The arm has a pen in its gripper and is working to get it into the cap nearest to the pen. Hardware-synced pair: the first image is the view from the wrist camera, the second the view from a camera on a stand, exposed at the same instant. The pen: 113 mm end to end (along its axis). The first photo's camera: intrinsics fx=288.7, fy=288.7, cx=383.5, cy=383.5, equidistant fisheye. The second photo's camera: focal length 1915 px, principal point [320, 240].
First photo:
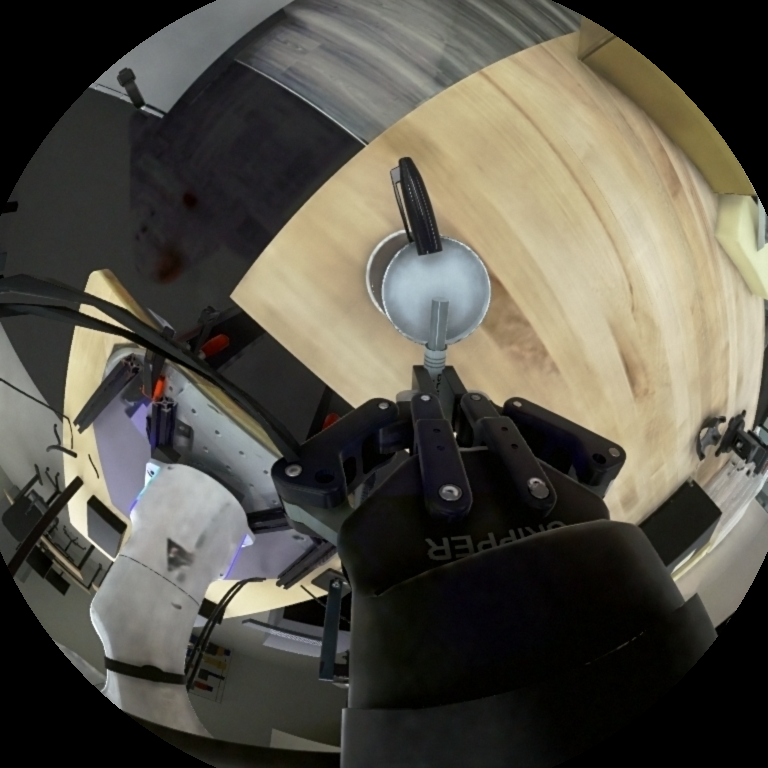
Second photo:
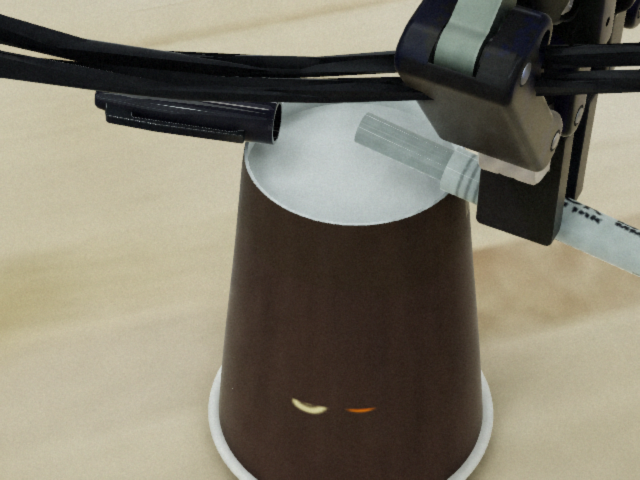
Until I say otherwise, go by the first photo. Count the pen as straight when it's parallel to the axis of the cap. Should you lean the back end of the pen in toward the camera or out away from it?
toward
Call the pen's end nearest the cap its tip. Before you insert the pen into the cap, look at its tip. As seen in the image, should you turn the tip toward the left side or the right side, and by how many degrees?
The left side, 16 degrees
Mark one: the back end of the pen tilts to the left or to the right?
left
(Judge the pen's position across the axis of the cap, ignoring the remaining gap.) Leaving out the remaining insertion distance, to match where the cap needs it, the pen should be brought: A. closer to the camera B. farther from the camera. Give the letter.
B
